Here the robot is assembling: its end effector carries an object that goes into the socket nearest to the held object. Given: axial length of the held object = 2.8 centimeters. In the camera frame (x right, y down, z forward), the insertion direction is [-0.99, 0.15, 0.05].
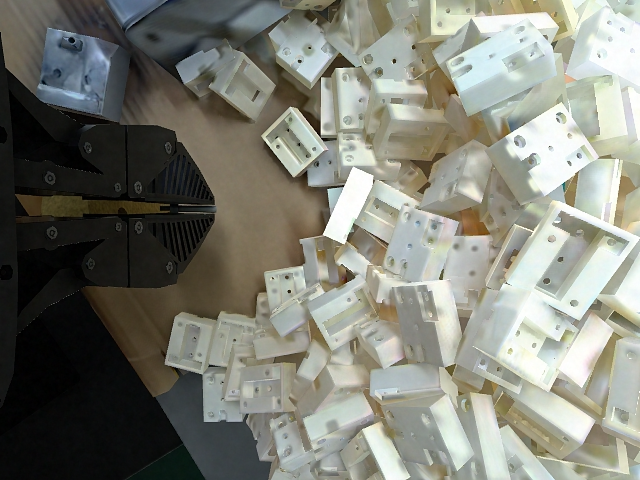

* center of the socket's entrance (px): (123, 215)
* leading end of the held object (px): (160, 208)
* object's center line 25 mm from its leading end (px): (210, 209)
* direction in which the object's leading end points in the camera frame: [-0.96, -0.01, -0.29]
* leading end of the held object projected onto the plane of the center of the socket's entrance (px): (119, 214)
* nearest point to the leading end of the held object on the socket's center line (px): (163, 208)
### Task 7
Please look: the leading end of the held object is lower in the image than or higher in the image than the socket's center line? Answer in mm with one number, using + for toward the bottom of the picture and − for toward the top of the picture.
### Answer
-1
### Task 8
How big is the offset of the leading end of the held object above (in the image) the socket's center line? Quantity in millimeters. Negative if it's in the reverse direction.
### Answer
+1
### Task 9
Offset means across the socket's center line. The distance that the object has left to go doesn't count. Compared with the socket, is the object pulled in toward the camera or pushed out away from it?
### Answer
Pulled in
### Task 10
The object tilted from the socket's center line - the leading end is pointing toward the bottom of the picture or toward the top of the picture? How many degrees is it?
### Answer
up, 12°
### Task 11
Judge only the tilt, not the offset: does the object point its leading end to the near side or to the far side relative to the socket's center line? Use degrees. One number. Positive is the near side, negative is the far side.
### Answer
+19
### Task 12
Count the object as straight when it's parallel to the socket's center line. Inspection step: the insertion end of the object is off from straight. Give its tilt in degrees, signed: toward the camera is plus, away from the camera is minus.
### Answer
19°
